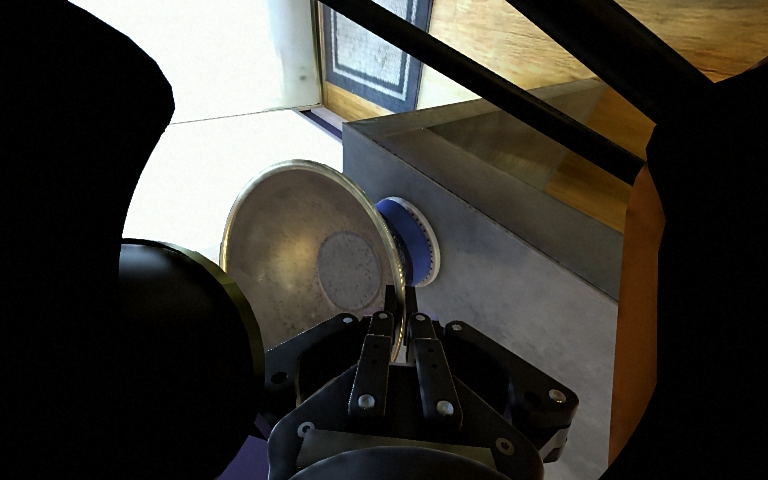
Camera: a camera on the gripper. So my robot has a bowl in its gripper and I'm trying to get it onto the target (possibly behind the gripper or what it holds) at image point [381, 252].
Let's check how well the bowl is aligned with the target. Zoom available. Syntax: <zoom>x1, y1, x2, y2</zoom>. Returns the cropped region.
<zoom>270, 130, 500, 360</zoom>
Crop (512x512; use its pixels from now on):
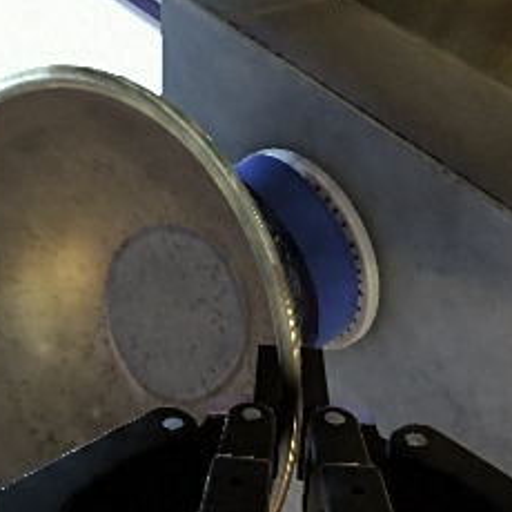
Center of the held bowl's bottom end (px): (171, 310)
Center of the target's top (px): (247, 272)
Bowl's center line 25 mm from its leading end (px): (136, 319)
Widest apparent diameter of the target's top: 204 px
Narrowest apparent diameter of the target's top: 100 px
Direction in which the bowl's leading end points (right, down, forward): [0.49, -0.08, 0.87]
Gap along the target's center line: 34.9 mm
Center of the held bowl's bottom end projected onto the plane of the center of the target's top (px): (229, 279)

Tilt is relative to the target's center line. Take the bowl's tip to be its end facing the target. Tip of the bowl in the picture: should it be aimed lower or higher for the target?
higher

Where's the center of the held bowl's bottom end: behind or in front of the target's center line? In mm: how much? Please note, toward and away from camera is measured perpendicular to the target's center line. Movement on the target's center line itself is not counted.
20.0 mm behind

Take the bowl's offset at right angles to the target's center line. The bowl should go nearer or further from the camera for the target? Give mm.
Nearer, 20.0 mm.

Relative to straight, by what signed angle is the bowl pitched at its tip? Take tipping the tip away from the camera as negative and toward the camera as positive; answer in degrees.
-31°

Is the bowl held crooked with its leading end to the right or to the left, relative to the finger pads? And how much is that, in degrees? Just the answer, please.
27 degrees right
